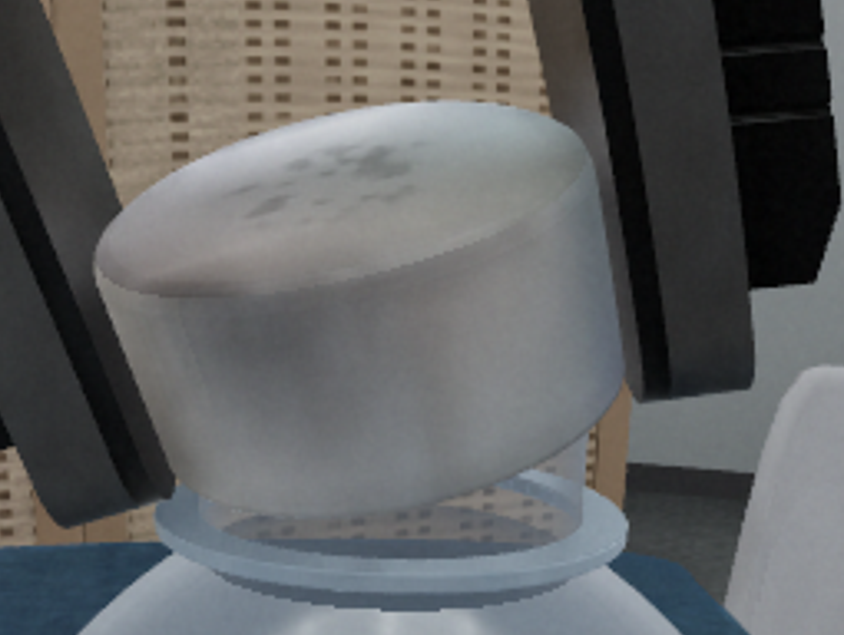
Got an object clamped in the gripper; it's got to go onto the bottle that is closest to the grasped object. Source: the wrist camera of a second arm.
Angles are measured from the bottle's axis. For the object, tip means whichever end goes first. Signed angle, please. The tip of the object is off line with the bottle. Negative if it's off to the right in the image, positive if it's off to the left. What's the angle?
-13°

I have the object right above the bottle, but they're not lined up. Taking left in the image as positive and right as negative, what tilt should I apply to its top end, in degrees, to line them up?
-13°

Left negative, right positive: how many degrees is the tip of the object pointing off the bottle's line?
13°

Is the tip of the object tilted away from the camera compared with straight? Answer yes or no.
yes
